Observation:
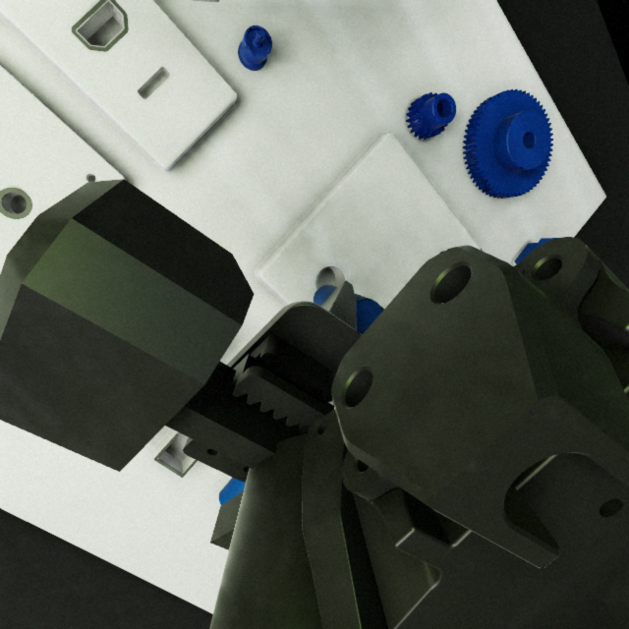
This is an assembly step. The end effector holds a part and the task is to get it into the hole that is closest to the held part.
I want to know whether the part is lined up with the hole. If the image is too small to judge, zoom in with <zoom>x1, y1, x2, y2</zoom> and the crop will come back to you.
<zoom>270, 240, 380, 350</zoom>
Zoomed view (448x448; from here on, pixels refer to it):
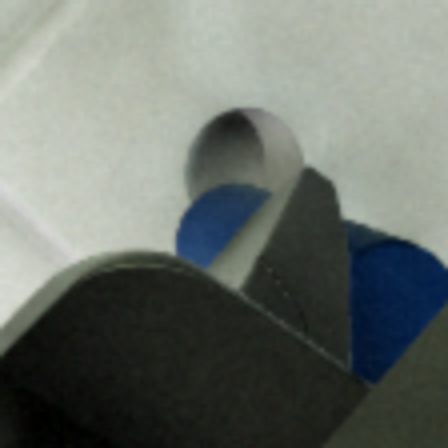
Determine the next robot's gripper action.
Swing the part's back end 2 deg toward the top of the picture, pivoting on its leading end. Shift the part 9.5 mm toward the top of the picture and 0.9 mm further from the camera. Then slide it straight in.
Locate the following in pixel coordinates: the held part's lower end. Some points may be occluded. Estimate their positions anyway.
[232, 243]
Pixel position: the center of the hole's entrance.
[246, 172]
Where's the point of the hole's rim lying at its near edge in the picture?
[188, 154]
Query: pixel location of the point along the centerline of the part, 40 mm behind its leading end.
[354, 301]
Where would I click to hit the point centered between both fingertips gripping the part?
[341, 245]
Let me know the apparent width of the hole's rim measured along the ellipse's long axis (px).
127 px
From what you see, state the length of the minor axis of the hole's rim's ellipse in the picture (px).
117 px
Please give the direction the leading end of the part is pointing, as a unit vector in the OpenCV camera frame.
[-0.30, -0.19, 0.94]
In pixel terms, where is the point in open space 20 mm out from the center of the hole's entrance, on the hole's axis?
[307, 186]
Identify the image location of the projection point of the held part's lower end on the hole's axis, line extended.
[259, 174]
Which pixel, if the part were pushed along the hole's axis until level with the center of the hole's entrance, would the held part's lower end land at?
[220, 239]
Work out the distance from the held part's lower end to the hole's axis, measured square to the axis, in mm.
9.5 mm
